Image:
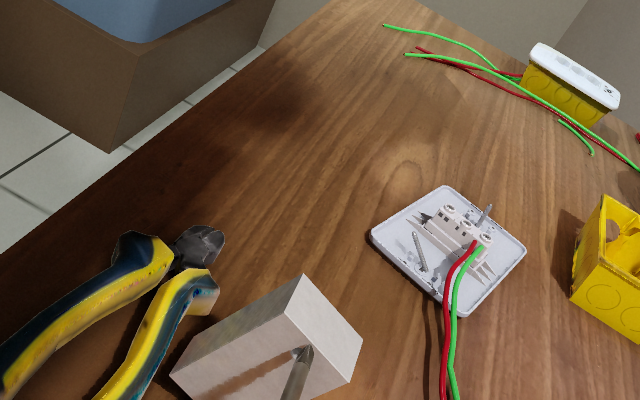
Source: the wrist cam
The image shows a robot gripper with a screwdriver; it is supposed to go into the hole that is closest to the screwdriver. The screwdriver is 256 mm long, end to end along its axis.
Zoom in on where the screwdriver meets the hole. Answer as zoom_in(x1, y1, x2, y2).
zoom_in(270, 290, 380, 400)
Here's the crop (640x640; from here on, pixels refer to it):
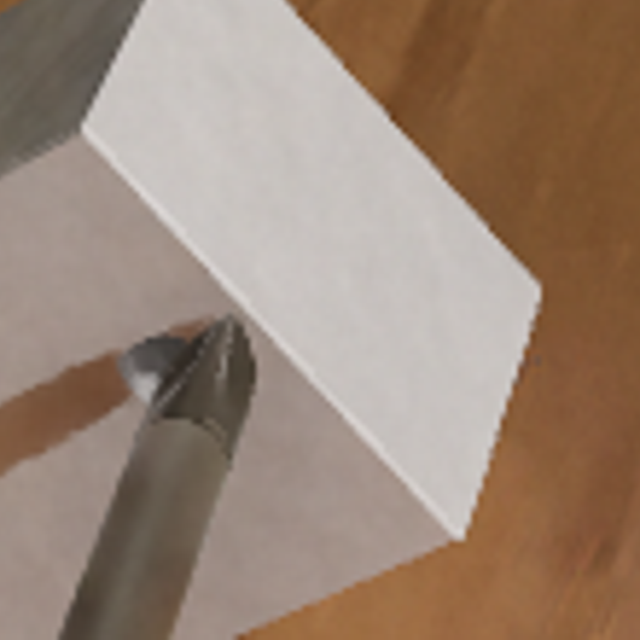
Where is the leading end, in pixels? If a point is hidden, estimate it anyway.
[232, 318]
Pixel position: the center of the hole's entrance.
[169, 375]
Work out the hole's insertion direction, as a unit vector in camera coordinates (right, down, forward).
[0.27, -0.48, 0.84]
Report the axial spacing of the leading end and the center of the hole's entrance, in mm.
1 mm
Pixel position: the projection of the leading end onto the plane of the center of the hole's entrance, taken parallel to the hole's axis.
[236, 307]
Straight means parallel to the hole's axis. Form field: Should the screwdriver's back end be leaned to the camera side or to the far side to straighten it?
The back end should be leaned 10° to the far side.
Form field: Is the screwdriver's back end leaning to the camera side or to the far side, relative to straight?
The back end leans 10° to the camera side.
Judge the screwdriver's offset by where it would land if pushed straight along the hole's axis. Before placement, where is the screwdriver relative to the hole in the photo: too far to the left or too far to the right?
It's too far to the right.
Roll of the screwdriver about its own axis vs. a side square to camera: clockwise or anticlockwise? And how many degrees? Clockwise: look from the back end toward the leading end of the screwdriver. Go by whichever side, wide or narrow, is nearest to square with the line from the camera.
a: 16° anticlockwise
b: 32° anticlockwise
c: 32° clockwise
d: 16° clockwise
c
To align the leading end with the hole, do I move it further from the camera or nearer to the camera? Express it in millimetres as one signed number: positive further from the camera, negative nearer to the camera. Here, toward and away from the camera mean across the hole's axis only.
8
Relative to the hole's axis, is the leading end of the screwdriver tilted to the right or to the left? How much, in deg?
left, 1°
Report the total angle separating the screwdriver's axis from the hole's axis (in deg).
10°
